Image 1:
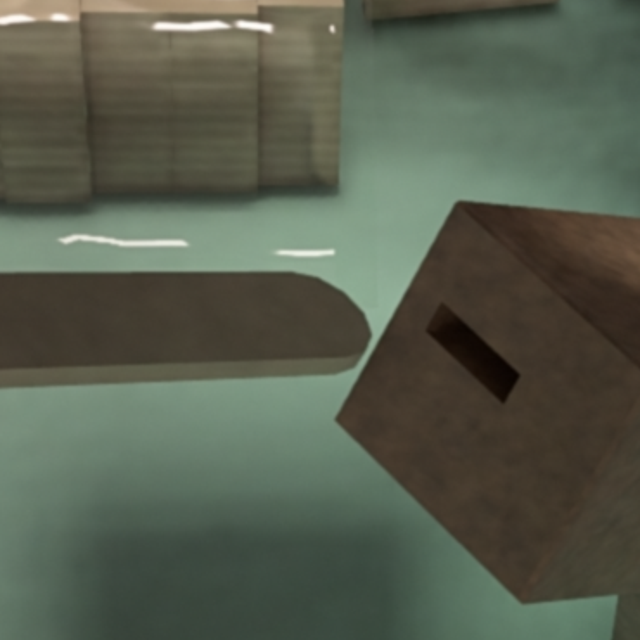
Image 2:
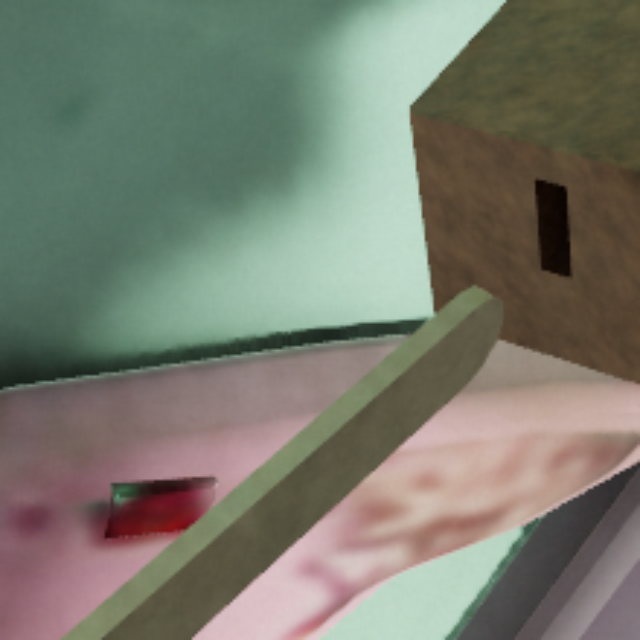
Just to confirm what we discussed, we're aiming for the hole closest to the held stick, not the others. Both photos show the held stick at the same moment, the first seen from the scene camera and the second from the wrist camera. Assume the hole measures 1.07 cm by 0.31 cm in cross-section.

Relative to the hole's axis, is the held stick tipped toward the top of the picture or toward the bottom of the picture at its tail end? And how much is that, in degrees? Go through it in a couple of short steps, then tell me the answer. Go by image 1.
Leading end at (359, 321)
30 mm back along its center line: (42, 328)
If it were straight, that would be at (79, 311)
The difference has a component of 18.3 px toward the bottom of the picture
At about 13.81 px/mm, that's 18.3 / 13.81 = 1.3 mm
Its tail end leans asin(1.3 / 30) = 2° that way, so its leading end points toward the top of the picture
Answer: down, 2 degrees

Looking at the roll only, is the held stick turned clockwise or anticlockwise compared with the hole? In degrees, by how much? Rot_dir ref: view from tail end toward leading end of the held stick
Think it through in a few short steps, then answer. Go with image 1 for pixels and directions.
Across its leading end, its midline runs from (340, 293) to (378, 350)
Matched to the hole, that would run from (337, 298) to (381, 345)
So it's rolled about 10° clockwise
Answer: clockwise, 10 degrees

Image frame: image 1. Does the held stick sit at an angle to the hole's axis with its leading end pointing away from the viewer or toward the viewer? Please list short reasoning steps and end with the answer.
Leading end at (359, 321)
30 mm back along its center line: (42, 328)
If it were straight, that would be at (79, 311)
The difference has a component of 39.8 px away from the viewer
At about 9.67 px/mm, that's 39.8 / 9.67 = 4.1 mm
Its tail end leans asin(4.1 / 30) = 8° that way, so its leading end points toward the viewer
Answer: toward

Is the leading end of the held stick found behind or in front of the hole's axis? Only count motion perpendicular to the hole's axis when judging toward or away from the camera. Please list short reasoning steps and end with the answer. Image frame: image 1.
Image 1: leading end at (359, 321), hole at (472, 352)
Image 2: leading end at (494, 312), hole at (553, 229)
Let g be the gap along the axis, d the offset away from image 1's camera, and s the offset downward in image 1
s ≈ -2.3 mm
In image 1 it looks 9.2 mm out along the axis: 0.63 g + 0.78 d + 0.01 s = 9.2
In image 2 it looks 8.6 mm out along the axis: 0.74 g - 0.29 d + 0.61 s = 8.6
Solving: g = 13.8 mm, d = 0.7 mm
Answer: behind
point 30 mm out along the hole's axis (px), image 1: (221, 346)
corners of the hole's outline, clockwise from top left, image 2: (534, 178), (566, 186), (571, 278), (541, 269)
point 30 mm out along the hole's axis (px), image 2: (383, 450)
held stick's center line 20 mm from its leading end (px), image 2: (346, 444)
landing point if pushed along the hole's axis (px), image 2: (567, 217)
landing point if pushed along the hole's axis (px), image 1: (466, 325)

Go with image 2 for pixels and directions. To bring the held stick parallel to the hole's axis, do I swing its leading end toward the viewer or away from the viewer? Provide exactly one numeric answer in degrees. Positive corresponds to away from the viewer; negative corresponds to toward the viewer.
-1
